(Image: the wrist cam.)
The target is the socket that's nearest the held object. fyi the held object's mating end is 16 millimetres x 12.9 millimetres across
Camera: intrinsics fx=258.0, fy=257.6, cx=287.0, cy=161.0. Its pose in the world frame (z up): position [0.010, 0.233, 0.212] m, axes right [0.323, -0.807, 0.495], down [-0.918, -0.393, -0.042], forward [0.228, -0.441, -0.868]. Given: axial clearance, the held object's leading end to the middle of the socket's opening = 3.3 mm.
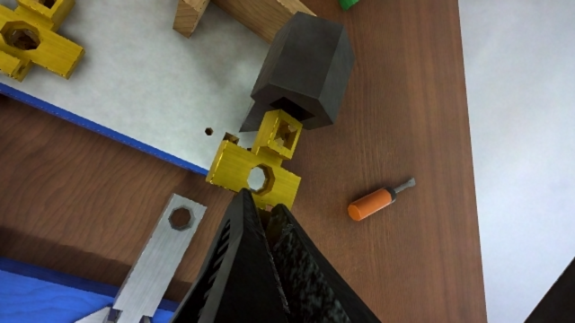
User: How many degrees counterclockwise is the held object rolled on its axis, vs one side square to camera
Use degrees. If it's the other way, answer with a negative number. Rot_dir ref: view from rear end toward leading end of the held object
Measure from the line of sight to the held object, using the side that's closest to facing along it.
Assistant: -33

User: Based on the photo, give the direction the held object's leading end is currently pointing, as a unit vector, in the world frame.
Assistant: [1.00, 0.01, 0.01]

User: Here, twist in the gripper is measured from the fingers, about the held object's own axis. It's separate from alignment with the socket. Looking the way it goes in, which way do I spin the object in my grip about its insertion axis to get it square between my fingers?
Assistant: Counterclockwise

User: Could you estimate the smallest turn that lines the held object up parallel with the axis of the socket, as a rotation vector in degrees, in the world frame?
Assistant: [0, 0, 0]

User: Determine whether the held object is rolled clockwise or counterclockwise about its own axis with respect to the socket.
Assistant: Clockwise

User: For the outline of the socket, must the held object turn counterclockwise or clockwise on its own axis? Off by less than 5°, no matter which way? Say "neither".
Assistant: Counterclockwise

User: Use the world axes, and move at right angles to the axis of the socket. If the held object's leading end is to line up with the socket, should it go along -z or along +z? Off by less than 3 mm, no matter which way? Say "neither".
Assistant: +z

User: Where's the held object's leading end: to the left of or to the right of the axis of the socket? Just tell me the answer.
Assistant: Left

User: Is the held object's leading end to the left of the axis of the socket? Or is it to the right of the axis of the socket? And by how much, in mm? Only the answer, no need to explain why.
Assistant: Left, 2.1 mm

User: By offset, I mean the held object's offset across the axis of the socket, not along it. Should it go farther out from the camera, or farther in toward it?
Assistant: Farther in toward the camera, 4.6 mm.

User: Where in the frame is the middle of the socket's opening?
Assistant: (291, 110)

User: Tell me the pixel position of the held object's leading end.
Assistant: (284, 117)

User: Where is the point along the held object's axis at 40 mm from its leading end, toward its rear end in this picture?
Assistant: (257, 191)

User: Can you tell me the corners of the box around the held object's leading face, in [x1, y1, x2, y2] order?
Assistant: [265, 108, 303, 126]

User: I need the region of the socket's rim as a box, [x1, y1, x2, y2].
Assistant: [268, 96, 316, 122]

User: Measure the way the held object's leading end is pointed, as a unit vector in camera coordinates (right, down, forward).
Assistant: [0.32, -0.92, 0.22]

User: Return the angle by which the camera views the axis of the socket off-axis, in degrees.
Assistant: 66°

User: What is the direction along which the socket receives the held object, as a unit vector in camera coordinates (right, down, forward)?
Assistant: [0.32, -0.92, 0.23]

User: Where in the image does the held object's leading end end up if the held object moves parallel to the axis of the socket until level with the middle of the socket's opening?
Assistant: (286, 112)
